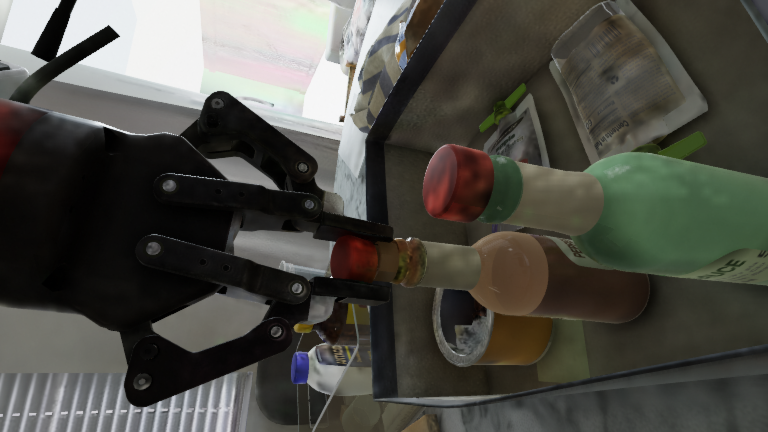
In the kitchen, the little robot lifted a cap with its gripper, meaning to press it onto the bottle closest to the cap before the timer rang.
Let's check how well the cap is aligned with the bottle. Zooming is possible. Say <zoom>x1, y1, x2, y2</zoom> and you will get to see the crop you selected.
<zoom>310, 210, 410, 310</zoom>
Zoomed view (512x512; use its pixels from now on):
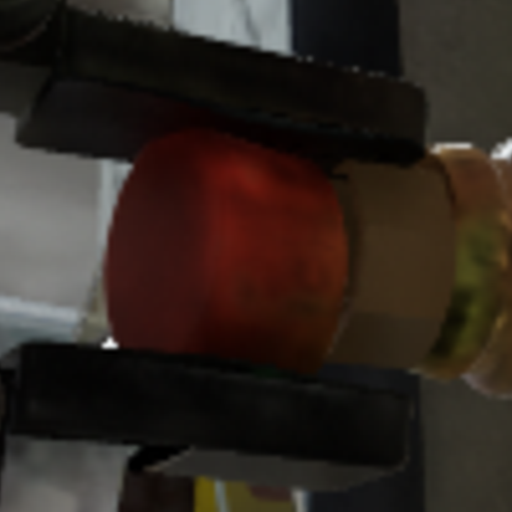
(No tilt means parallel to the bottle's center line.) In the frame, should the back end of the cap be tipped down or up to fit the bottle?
down
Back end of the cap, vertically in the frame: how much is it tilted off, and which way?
4.8°, up
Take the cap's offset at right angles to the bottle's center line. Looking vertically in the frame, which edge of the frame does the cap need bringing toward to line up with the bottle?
The top edge
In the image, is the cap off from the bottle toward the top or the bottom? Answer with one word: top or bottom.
bottom
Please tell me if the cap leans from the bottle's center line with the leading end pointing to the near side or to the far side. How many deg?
far side, 12.8°
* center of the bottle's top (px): (324, 257)
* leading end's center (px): (276, 279)
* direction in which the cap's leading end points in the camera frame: [0.81, 0.23, 0.54]
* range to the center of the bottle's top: 20.4 cm
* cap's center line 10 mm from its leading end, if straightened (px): (179, 269)
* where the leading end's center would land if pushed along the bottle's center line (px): (323, 283)
